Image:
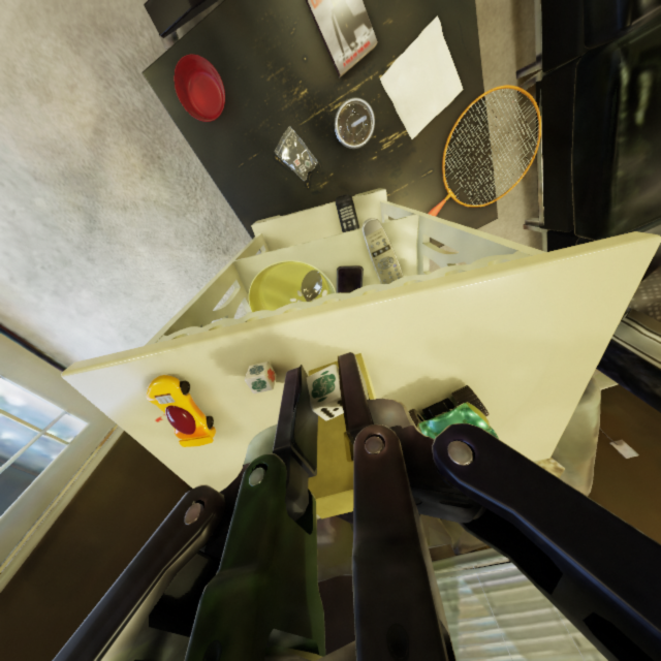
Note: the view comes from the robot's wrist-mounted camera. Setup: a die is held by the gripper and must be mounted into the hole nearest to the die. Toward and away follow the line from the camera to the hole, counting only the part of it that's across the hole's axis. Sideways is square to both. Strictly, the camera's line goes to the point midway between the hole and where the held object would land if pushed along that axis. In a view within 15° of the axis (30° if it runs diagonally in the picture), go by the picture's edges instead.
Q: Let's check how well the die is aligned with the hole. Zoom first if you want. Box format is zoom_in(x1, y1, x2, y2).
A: zoom_in(280, 370, 430, 520)
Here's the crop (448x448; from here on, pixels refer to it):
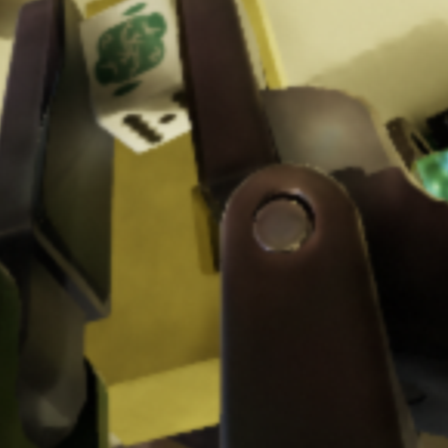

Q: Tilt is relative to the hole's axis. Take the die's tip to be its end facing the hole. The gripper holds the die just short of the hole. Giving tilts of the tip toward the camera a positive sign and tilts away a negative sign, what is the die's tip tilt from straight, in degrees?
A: -18°

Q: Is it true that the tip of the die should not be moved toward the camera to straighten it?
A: No

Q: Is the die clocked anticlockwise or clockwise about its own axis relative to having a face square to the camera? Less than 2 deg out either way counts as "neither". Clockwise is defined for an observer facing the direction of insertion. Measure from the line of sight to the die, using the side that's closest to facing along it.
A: Clockwise

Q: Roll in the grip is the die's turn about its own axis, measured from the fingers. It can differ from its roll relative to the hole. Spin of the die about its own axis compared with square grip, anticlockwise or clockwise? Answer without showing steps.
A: Anticlockwise

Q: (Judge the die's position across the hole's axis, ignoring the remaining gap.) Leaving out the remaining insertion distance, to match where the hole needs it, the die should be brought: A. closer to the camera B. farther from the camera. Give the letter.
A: A

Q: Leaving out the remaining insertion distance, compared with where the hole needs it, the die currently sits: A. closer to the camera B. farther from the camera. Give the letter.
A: B

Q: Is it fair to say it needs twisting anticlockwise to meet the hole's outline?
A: No
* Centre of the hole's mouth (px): (240, 216)
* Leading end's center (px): (168, 87)
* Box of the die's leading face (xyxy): [109, 22, 233, 157]
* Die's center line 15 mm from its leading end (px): (134, 50)
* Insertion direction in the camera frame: [0.36, 0.77, 0.52]
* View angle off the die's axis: 27 deg
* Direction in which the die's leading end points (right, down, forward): [0.33, 0.56, 0.76]
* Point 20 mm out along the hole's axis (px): (202, 150)
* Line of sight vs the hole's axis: 33 deg
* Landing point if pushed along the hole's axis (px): (231, 198)
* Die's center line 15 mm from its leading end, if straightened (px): (132, 22)
